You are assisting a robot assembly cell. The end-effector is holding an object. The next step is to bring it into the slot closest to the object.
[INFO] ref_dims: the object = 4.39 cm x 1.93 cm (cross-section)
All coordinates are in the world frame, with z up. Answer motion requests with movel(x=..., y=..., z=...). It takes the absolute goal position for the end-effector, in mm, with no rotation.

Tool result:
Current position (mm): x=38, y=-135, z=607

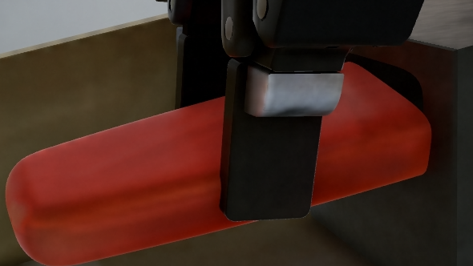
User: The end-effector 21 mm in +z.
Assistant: movel(x=38, y=-135, z=628)
